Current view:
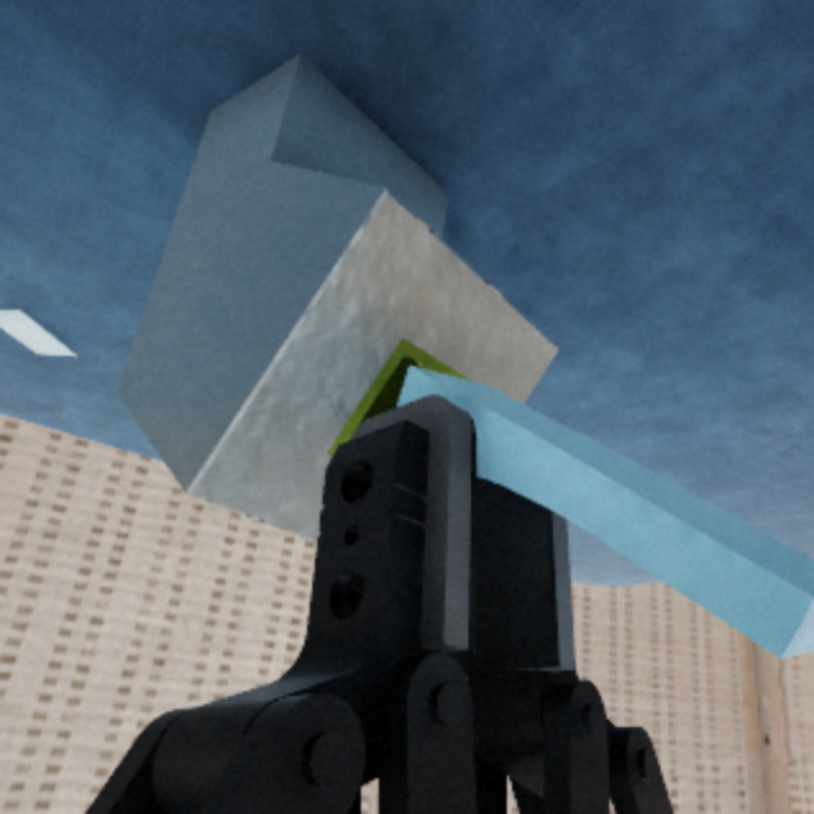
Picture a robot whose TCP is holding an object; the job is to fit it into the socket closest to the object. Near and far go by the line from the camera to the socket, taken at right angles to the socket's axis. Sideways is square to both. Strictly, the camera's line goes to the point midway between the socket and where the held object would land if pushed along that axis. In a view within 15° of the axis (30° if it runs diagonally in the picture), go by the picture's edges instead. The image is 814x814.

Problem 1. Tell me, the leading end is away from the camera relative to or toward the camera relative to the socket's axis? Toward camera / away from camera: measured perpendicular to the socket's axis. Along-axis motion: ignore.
toward

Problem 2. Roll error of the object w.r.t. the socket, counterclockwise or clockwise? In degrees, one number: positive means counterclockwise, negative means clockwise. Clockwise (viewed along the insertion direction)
14

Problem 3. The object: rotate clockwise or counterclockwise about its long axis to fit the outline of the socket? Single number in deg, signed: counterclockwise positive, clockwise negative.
-14

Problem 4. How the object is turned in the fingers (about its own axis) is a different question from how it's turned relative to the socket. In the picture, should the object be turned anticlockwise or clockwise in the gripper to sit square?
clockwise

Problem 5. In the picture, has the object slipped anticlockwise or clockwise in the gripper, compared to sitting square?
anticlockwise

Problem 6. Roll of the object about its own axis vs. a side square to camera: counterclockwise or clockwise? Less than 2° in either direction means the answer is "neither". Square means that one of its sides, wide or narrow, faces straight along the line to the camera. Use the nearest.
counterclockwise

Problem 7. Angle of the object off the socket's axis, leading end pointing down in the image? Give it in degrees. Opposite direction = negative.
1

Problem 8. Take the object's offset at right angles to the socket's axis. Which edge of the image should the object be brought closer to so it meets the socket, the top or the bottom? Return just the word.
bottom

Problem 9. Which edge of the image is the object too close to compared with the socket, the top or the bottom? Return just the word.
top

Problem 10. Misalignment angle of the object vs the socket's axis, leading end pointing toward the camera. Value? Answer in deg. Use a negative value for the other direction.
1

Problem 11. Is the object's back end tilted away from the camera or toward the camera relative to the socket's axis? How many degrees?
away, 1°

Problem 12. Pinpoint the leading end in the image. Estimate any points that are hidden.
(434, 421)

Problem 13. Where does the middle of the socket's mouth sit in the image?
(417, 424)

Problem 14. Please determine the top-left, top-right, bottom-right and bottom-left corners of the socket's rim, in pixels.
(408, 347), (483, 401), (424, 494), (341, 451)

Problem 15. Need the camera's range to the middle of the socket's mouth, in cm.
14.3 cm

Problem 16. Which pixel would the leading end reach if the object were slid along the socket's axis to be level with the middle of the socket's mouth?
(401, 400)
